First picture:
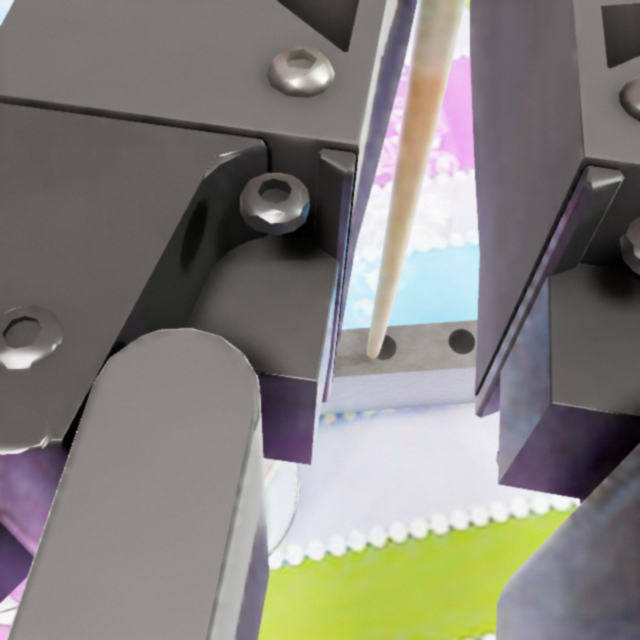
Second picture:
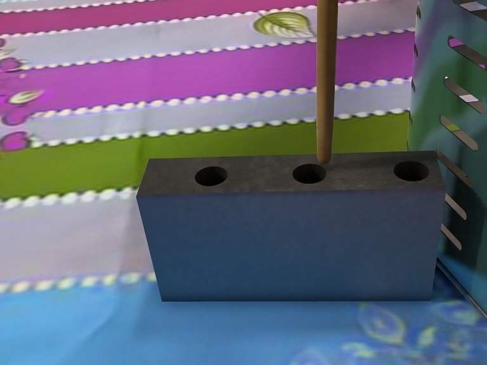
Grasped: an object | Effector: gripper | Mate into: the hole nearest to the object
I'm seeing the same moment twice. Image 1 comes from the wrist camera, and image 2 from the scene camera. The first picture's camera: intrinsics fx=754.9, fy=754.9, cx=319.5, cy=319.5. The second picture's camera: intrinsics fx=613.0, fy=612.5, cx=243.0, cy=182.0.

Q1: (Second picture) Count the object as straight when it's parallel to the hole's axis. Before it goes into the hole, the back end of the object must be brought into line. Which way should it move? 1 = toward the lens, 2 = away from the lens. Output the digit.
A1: 1

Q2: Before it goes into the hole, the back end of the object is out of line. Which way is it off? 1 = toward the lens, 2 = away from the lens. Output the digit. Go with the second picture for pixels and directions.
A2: 2

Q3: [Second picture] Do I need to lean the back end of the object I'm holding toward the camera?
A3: Yes.

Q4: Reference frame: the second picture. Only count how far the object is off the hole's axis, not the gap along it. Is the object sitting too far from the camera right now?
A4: Yes

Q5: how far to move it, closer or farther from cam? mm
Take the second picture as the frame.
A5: closer, 3.4 mm

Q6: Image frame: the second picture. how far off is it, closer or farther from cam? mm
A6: farther, 3.4 mm

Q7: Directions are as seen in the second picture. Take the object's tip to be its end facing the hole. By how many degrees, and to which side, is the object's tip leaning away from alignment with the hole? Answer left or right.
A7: 2 degrees, left

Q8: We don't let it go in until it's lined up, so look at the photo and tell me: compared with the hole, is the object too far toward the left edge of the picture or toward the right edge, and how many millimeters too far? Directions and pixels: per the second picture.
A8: Toward the right edge, 4.6 mm
